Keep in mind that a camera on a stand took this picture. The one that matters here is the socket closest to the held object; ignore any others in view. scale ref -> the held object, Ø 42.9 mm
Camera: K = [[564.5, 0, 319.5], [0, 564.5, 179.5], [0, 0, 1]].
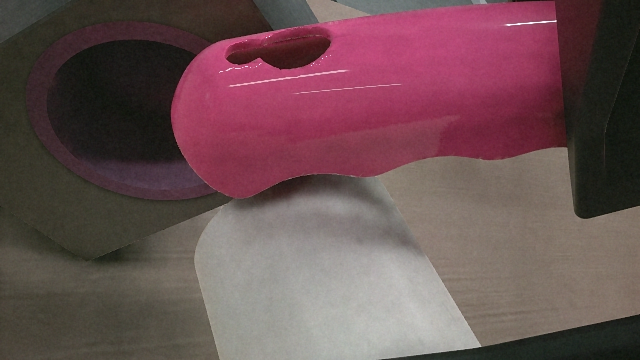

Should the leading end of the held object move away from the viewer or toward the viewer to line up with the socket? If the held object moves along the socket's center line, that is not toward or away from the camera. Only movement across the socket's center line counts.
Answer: toward
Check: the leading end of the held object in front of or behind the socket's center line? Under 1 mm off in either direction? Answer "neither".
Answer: behind
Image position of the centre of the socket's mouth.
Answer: x=152, y=124
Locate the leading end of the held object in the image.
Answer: x=294, y=234
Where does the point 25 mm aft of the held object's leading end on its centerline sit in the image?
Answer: x=338, y=336
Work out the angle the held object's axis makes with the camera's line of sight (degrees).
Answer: 54.9°
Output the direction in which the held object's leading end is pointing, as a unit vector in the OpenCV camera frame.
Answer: [-0.35, -0.69, 0.63]
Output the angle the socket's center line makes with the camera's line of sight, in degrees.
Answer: 42.8°
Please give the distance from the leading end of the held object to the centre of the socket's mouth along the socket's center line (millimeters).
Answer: 28.4 mm
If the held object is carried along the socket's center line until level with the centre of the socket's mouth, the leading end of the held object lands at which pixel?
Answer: x=290, y=141
